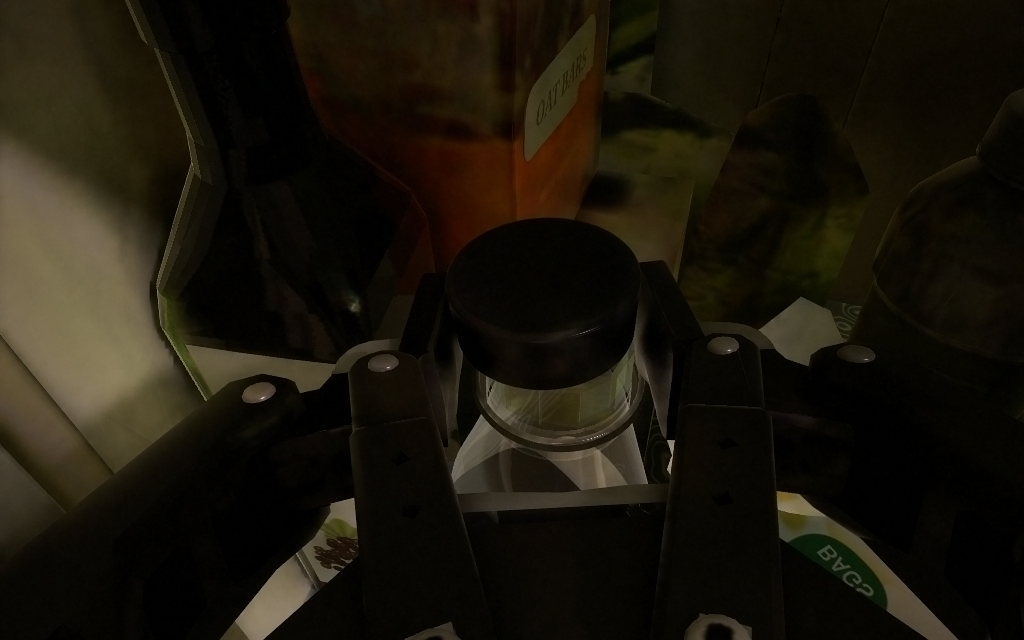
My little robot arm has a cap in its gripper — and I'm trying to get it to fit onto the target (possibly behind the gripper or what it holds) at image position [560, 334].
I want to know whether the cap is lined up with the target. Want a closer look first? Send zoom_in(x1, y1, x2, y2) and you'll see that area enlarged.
zoom_in(410, 190, 760, 540)
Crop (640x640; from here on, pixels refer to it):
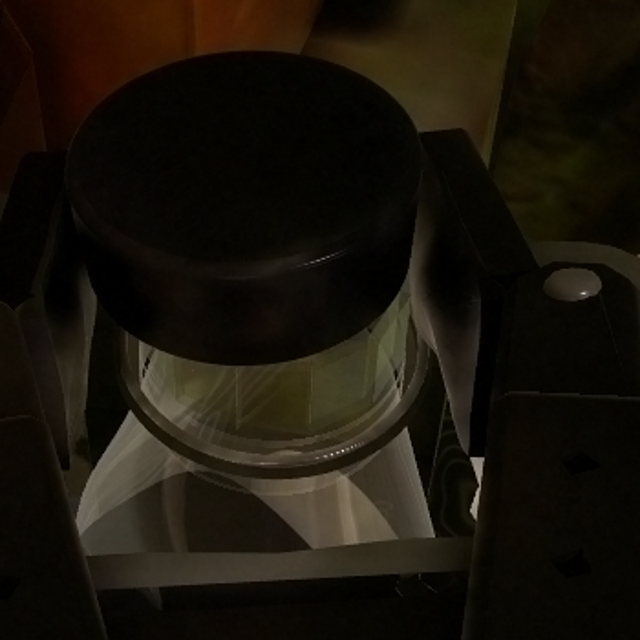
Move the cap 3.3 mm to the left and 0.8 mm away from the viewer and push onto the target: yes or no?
No. That move goes the wrong way. Swing the cap's upper end 3.8° to the right and 2.6° toward the viewer, pivoting on its bottom. Shift the cap 3.3 mm to the right and 0.8 mm away from the viewer. Then slide it straight on.
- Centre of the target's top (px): x=274, y=264
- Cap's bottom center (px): x=247, y=248
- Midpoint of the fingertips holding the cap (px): x=245, y=206
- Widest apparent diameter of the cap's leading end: 324 px
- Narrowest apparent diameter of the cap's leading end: 219 px
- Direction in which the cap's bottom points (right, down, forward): [0.09, 0.74, 0.67]
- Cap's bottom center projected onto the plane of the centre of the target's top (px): x=247, y=268
